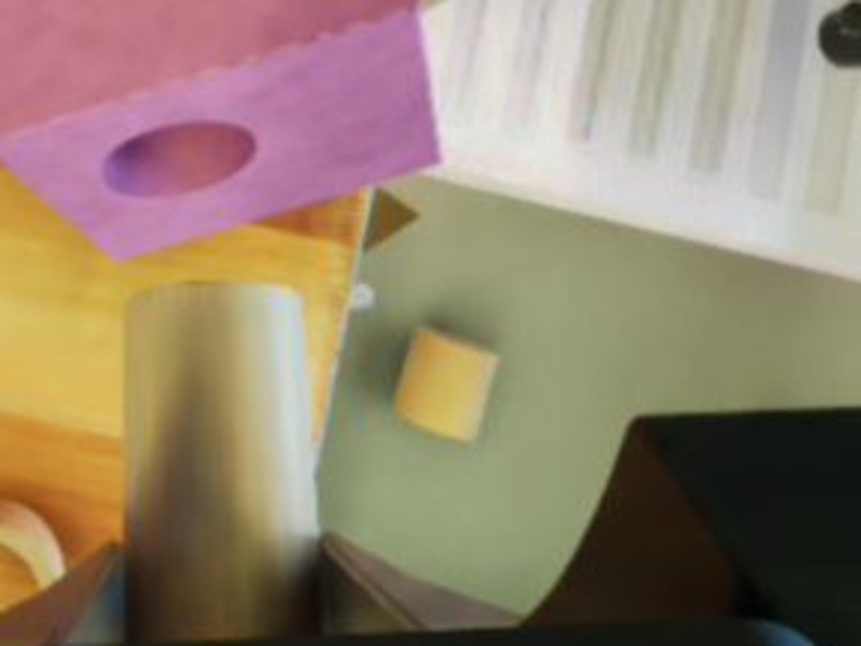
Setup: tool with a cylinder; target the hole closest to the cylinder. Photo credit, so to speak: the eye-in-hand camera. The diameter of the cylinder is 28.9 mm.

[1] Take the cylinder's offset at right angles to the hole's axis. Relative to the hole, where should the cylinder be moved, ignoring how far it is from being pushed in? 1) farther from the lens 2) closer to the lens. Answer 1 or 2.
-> 1
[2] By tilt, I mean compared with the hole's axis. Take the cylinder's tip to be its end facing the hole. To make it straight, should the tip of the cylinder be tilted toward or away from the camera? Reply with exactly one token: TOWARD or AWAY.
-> AWAY
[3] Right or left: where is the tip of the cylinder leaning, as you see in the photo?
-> right
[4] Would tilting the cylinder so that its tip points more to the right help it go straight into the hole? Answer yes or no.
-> no
